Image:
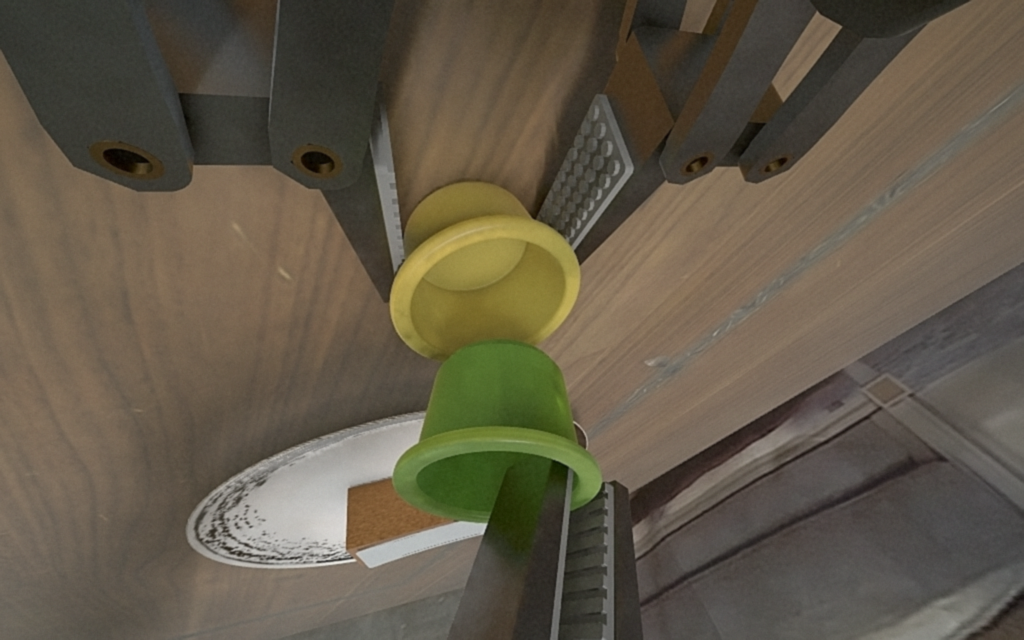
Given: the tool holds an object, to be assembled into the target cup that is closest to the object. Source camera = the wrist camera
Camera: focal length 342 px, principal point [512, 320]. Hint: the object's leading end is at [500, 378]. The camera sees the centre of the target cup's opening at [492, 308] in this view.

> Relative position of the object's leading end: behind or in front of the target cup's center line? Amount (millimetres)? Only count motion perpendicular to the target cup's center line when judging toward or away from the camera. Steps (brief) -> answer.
Leading end at [500, 378], target cup at [492, 308]
Gap along the axis ≈ 8.8 mm
Pushed straight in, it lands at [493, 356]
Its miss has a component of 45.4 px away from the viewer
Scale that way ≈ 2.04 px/mm
Offset = 45.4 / 2.04 = 22.3 mm
Answer: Behind, 22.3 mm
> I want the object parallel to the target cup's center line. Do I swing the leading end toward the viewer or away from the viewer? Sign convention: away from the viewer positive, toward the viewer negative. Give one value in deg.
-7
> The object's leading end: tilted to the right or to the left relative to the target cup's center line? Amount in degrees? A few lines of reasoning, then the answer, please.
Leading end at [500, 378]
30 mm back along its center line: [498, 473]
If it were straight, that would be at [529, 472]
The difference has a component of 29.7 px to the left
At about 3.92 px/mm, that's 29.7 / 3.92 = 7.6 mm
Its tail end leans asin(7.6 / 30) = 15° that way, so its leading end points to the right
Answer: Right, 15°
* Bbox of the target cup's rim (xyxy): [410, 240, 566, 358]
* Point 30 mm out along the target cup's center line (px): [524, 399]
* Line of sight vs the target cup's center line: 47°
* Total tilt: 16°
